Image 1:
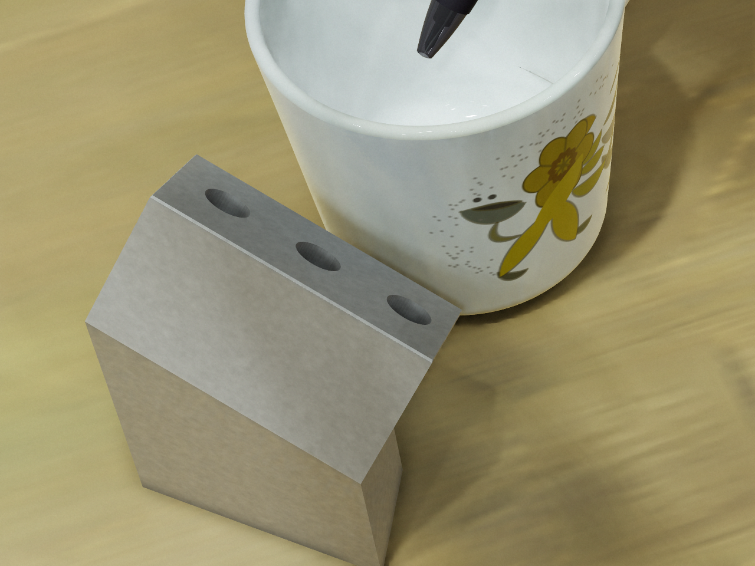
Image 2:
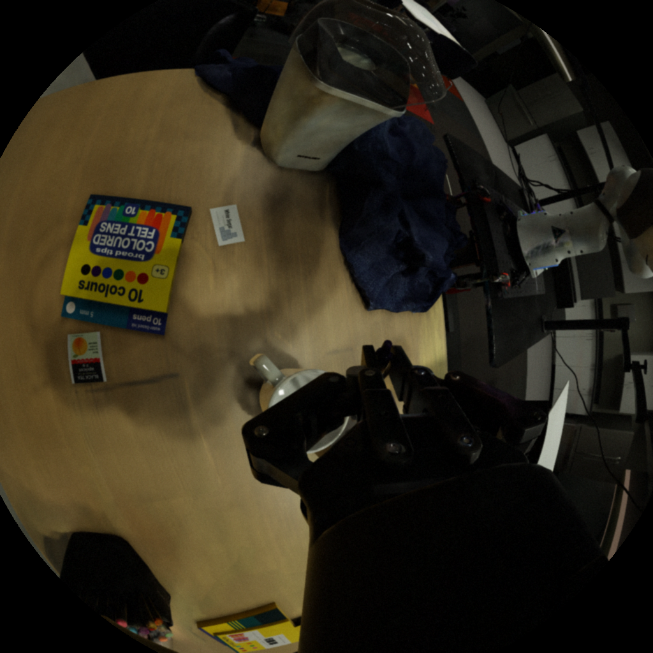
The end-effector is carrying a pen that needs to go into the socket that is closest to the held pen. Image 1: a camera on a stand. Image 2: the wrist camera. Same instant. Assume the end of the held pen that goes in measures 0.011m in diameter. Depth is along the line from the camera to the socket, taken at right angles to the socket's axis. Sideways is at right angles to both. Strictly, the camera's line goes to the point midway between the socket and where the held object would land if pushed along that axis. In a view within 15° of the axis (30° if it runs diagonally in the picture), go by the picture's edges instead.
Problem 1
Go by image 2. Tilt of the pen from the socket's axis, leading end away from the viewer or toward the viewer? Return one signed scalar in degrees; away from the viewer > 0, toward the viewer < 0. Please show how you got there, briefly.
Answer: If it were straight, the pen would be seen about 21° from end-on
It's seen about 20° from end-on
Its rear end leans 21 - 20 = 1° toward the viewer, so its leading end points away from the viewer
So: 1

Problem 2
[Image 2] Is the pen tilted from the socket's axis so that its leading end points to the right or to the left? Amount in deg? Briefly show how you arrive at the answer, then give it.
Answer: Leading end at [353, 419]
50 mm back along its center line: [361, 402]
If it were straight, that would be at [361, 401]
The difference has a component of 0.8 px to the right
At about 1.12 px/mm, that's 0.8 / 1.12 = 0.7 mm
Its rear end leans asin(0.7 / 50) = 1° that way, so its leading end points to the left
So: left, 1°

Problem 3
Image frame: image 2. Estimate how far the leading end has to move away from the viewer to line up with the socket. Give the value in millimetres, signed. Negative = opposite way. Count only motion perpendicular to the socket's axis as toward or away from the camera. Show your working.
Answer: Image 2: leading end at [353, 419], socket at [349, 433]
Image 1: leading end at [423, 55], socket at [318, 256]
Let g be the gap along the axis, d the offset away from image 2's camera, and s the offset to the right in image 2
s ≈ -3.0 mm
In image 2 it looks 15.1 mm out along the axis: 0.31 g + 0.95 d + 0.01 s = 15.1
In image 1 it looks 52.8 mm out along the axis: 0.93 g - 0.07 d - 0.36 s = 52.8
Solving: g = 55.4 mm, d = -2.2 mm
So: 2.2

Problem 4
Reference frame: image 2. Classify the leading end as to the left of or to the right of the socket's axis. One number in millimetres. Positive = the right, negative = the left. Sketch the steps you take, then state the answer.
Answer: Leading end at [353, 419], socket at [349, 433]
Gap along the axis ≈ 55.5 mm
Pushed straight in, it lands at [347, 434]
Its miss has a component of 2.4 px to the left
Scale that way ≈ 0.79 px/mm
Offset = 2.4 / 0.79 = 3.0 mm
So: -3.0
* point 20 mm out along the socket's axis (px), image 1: [356, 187]
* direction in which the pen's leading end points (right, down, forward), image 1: [-0.44, 0.82, 0.38]
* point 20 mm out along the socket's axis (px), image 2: [352, 429]
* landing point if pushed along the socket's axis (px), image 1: [315, 249]
